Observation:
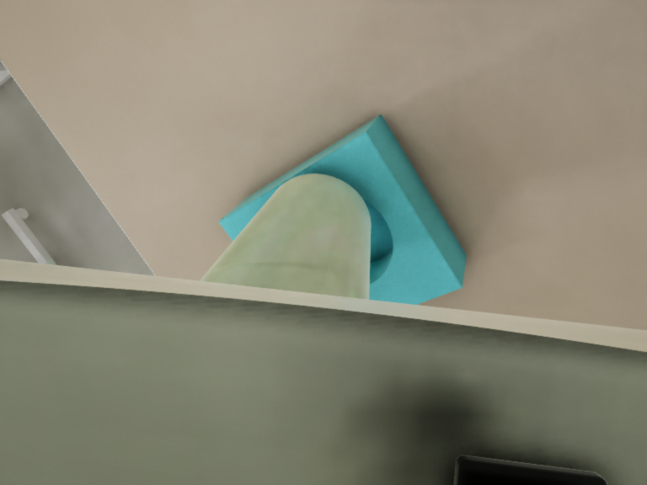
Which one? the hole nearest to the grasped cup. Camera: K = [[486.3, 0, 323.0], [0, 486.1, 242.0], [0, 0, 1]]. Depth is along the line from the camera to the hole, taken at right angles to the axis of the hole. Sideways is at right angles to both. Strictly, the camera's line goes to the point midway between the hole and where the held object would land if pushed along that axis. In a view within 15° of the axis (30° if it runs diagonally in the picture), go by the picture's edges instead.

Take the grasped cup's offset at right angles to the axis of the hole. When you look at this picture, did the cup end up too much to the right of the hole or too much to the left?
left
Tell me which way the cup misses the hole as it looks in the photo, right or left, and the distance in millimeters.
Left, 17.4 millimeters
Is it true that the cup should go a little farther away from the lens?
Yes
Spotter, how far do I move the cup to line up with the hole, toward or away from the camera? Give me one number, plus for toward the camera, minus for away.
-11.9 mm
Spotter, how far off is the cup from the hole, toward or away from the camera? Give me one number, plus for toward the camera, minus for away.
+11.9 mm
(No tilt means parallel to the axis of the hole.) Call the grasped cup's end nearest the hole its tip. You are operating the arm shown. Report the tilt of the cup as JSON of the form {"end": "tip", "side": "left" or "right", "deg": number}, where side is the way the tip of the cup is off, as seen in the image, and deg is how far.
{"end": "tip", "side": "left", "deg": 8.1}
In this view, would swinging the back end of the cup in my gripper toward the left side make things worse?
No
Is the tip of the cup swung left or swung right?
It's swung left.
